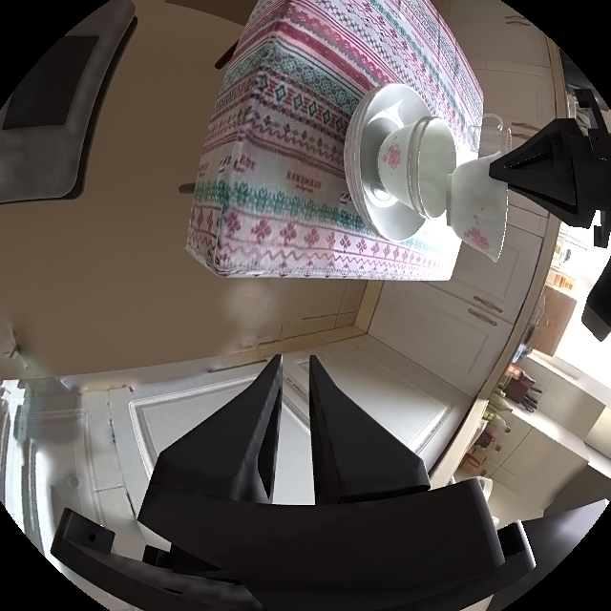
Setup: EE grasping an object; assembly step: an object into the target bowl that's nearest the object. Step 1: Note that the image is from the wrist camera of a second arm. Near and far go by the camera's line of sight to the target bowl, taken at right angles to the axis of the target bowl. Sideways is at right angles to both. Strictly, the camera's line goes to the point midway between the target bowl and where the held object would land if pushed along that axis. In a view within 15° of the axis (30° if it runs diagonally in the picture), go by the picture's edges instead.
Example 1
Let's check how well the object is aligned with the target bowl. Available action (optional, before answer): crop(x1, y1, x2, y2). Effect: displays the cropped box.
crop(320, 50, 600, 330)
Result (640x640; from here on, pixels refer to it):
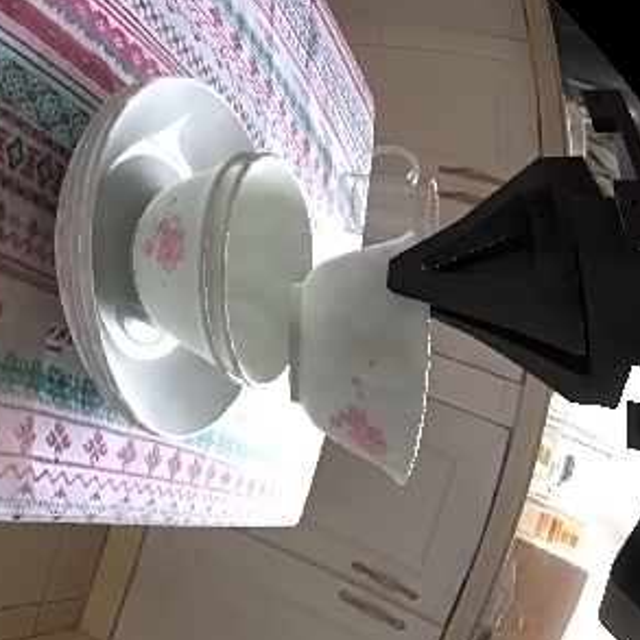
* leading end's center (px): [294, 342]
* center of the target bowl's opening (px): [276, 273]
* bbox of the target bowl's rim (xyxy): [226, 161, 312, 383]
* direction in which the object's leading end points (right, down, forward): [-0.79, -0.21, 0.57]
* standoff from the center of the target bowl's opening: 11 mm
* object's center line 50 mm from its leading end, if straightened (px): [402, 370]
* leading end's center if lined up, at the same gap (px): [300, 277]
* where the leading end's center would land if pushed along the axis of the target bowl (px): [271, 337]
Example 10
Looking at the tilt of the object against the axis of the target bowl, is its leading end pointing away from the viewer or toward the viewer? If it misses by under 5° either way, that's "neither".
toward
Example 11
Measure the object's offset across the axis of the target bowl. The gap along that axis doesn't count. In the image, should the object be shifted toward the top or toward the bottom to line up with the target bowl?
Toward the top
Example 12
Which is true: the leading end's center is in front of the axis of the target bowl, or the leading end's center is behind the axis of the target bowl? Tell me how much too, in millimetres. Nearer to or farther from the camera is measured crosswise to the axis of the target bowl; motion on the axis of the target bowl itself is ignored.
Hard to tell from this view: probably between 7 mm in front and 5 mm behind. I'd look again from closer, or from another side.
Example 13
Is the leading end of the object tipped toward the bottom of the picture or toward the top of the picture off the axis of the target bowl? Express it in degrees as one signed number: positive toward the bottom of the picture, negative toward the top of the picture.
6
